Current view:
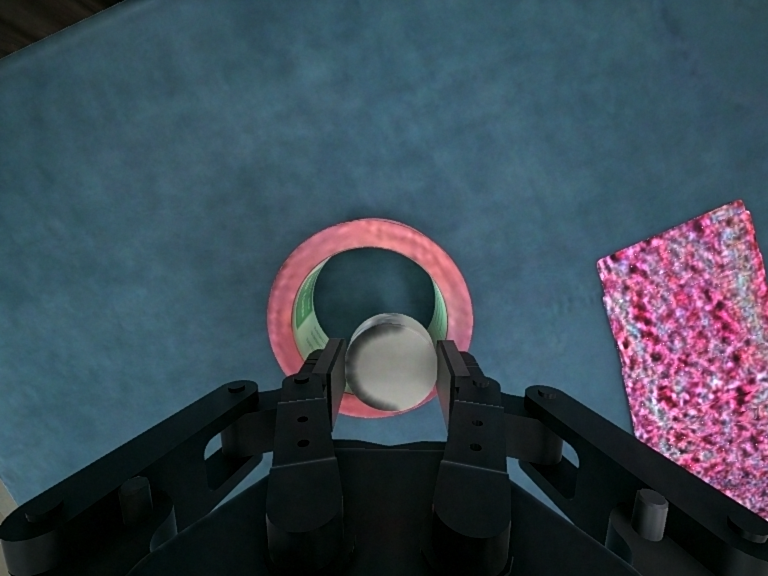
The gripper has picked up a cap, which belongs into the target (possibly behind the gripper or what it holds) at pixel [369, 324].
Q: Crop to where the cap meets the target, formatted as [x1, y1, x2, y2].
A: [160, 70, 550, 460]
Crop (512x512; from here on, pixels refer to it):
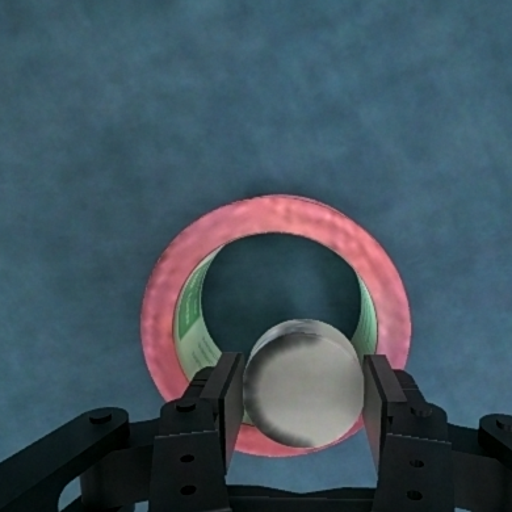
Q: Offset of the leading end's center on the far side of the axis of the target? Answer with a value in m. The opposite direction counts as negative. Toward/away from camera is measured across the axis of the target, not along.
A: 0.0116
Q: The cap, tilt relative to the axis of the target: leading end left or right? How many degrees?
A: 0°
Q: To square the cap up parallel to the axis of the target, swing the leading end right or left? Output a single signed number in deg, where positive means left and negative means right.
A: 0
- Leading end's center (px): (303, 372)
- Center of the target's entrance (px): (274, 334)
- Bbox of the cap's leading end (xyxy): [247, 318, 359, 424]
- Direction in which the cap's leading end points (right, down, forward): [0.02, -0.19, 0.98]
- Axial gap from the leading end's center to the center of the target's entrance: 0.0049 m
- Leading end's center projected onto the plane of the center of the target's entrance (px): (303, 367)
